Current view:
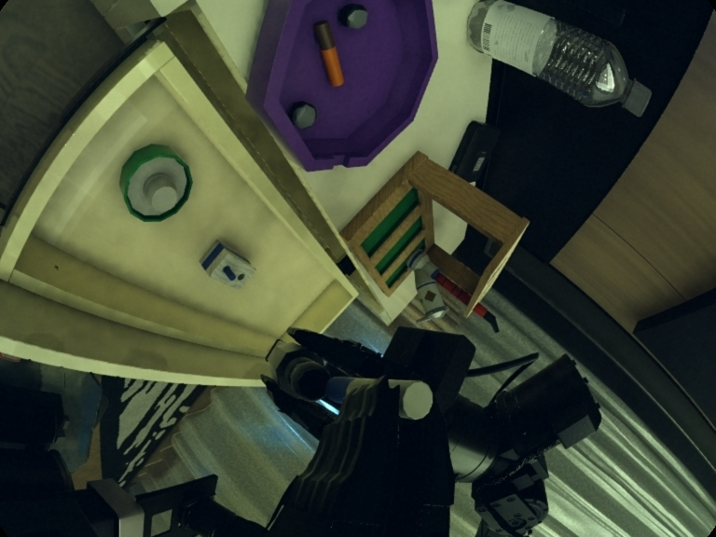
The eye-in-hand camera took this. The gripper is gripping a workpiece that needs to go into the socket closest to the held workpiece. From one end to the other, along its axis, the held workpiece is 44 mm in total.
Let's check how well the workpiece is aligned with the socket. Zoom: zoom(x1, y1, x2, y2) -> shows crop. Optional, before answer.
zoom(270, 340, 380, 450)
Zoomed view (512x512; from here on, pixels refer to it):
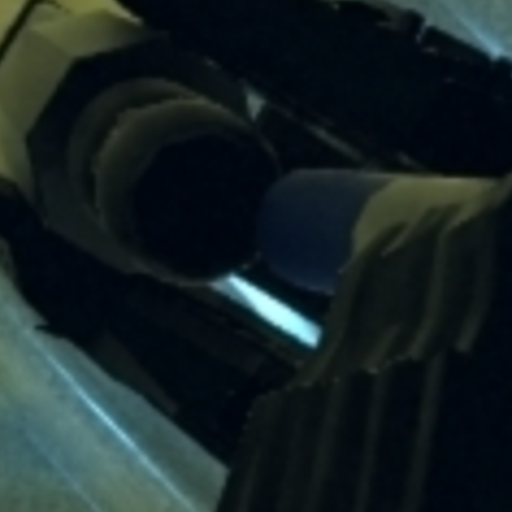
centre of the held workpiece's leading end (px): [304, 226]
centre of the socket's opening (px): [203, 203]
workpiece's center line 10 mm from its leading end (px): [365, 236]
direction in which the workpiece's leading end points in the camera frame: [-0.48, 0.28, 0.83]
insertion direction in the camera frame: [-0.39, 0.15, 0.91]
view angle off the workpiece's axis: 25°
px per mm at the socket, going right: 13.1
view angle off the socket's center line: 19°
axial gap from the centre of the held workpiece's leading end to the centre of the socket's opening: 2 mm
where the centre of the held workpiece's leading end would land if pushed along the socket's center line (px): [294, 219]

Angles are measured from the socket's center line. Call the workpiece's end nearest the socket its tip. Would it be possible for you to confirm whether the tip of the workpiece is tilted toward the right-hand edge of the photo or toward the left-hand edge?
It is tilted toward the left-hand edge.

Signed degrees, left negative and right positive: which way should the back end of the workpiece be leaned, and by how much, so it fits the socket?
-6°

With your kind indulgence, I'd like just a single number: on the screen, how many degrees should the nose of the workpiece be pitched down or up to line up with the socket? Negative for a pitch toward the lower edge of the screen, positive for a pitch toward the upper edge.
+8°

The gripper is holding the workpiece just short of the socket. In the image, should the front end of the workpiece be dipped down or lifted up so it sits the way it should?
up

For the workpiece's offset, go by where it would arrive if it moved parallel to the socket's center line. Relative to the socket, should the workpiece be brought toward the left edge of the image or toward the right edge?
It should be brought toward the left edge.

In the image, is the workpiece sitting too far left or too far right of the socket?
Right

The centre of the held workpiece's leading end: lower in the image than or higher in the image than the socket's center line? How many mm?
2 mm lower
